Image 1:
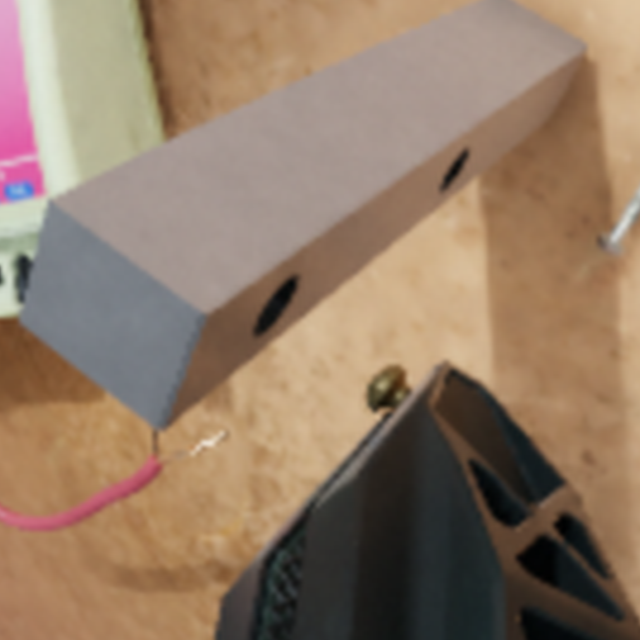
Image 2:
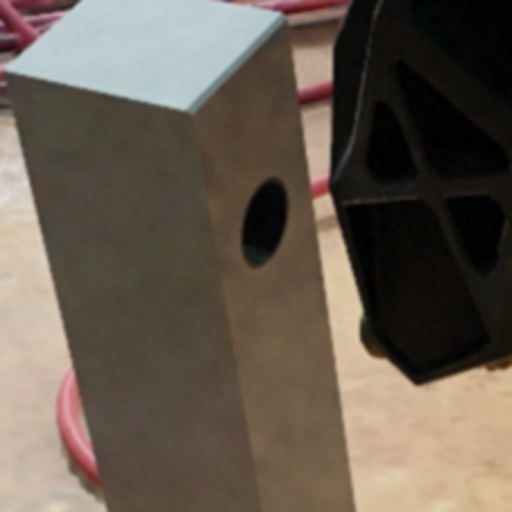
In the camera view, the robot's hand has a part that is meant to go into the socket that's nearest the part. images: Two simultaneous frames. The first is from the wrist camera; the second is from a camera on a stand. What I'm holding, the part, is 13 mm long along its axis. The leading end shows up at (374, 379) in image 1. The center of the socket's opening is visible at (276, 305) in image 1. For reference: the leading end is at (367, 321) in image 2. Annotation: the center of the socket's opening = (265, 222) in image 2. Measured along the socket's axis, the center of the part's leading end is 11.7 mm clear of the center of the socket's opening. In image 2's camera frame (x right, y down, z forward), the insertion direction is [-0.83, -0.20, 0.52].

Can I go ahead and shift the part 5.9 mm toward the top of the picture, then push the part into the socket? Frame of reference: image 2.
Yes. It's already straight, so go ahead.
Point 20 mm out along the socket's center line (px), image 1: (437, 416)
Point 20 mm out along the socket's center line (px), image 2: (475, 275)
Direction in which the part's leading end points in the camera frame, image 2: [-0.82, -0.17, 0.55]
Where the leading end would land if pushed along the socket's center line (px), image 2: (247, 288)
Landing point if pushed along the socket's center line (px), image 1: (285, 317)
